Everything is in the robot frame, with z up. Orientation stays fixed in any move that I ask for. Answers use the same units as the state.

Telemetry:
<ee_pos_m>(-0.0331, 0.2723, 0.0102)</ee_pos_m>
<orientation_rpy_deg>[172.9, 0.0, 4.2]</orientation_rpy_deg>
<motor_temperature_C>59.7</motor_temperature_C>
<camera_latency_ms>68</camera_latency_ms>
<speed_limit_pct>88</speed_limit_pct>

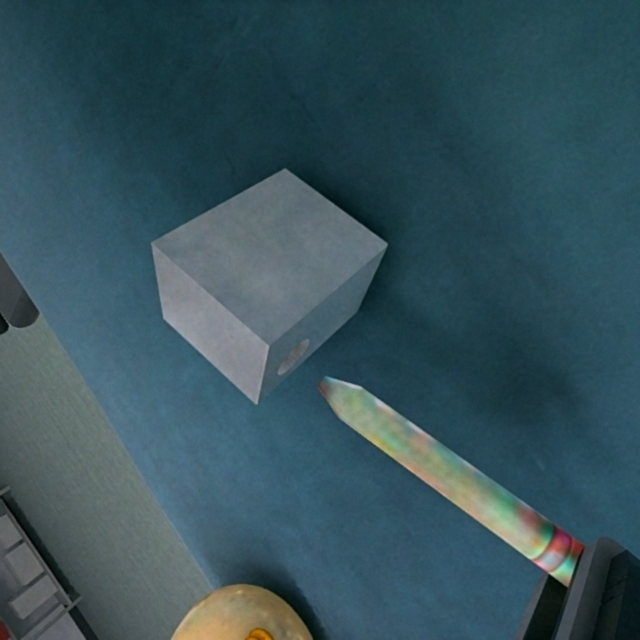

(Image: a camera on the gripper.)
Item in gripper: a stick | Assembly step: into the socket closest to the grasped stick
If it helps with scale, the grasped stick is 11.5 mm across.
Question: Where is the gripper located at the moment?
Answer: (-0.0331, 0.2723, 0.0102)
